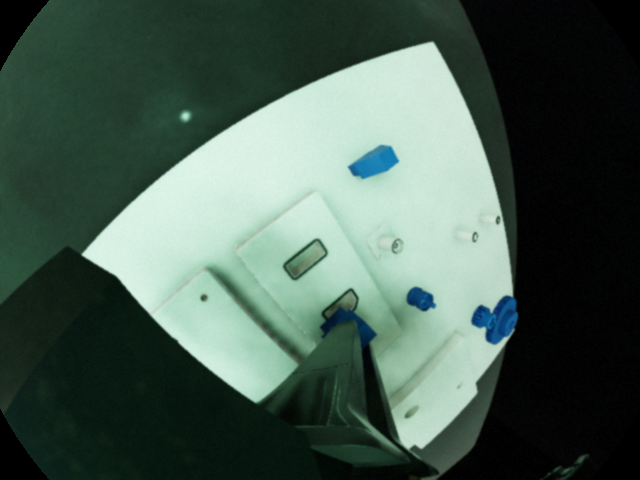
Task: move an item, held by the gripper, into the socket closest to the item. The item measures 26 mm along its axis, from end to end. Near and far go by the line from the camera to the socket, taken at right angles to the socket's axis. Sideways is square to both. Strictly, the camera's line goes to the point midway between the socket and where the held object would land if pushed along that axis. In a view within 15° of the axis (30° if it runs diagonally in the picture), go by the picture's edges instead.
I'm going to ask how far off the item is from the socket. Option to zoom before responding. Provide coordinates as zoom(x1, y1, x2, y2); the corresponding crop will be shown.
zoom(270, 270, 370, 370)
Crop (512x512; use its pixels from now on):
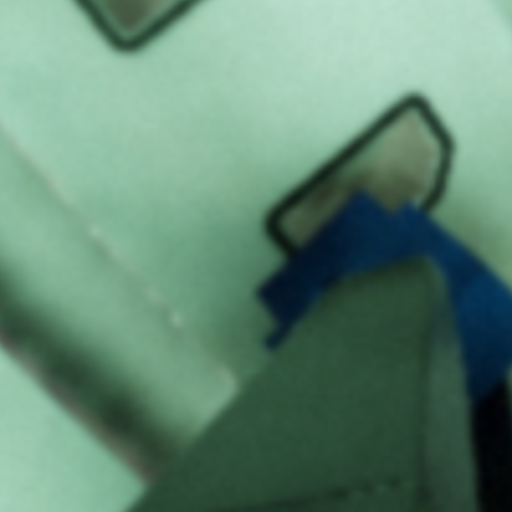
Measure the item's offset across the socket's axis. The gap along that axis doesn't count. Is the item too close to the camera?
No.
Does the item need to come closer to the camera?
Yes.
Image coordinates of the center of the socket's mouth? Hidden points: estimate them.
(369, 196)
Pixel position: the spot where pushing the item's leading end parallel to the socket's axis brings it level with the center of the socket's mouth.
(327, 259)
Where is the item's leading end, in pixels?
(328, 259)
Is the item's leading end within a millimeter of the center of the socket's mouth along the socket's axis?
yes
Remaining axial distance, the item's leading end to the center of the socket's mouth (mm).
0.2 mm
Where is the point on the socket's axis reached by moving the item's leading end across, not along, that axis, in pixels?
(370, 196)
